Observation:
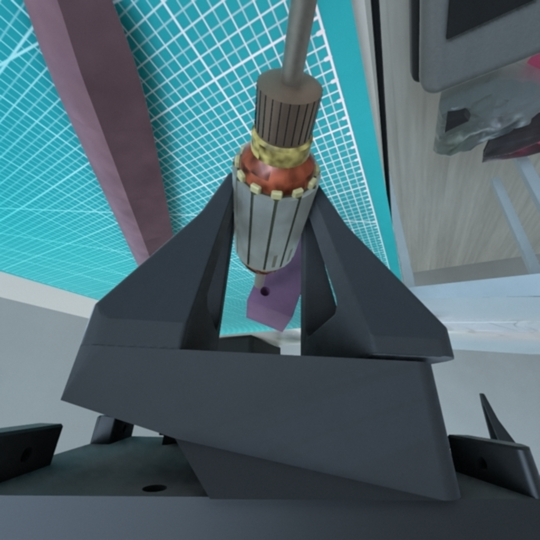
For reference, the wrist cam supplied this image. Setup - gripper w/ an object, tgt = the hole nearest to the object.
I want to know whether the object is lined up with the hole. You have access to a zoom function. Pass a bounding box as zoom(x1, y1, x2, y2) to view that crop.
zoom(210, 220, 310, 320)
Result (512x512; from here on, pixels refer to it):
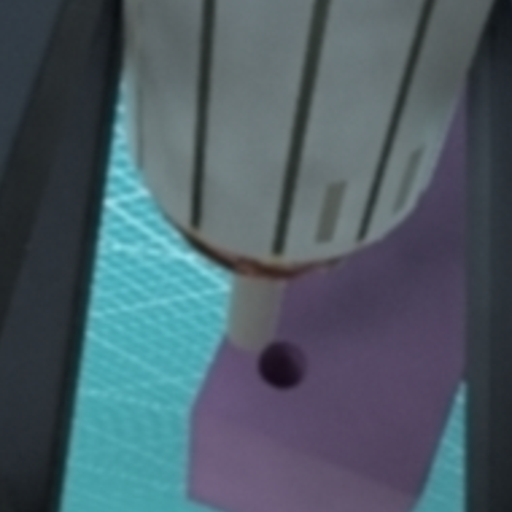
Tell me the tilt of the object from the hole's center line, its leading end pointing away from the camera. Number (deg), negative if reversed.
-3.6
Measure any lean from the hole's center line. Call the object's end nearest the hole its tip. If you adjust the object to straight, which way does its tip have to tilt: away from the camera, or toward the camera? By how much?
Away from the camera, 3.6 degrees
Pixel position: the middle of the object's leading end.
[249, 330]
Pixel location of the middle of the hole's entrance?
[282, 365]
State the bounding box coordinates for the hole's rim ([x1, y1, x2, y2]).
[257, 341, 308, 389]
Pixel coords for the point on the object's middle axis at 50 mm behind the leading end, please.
[283, 118]
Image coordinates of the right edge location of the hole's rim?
[308, 370]
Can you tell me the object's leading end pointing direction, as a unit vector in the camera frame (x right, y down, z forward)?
[-0.10, 0.47, 0.87]
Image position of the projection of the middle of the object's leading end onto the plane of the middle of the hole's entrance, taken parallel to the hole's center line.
[245, 361]
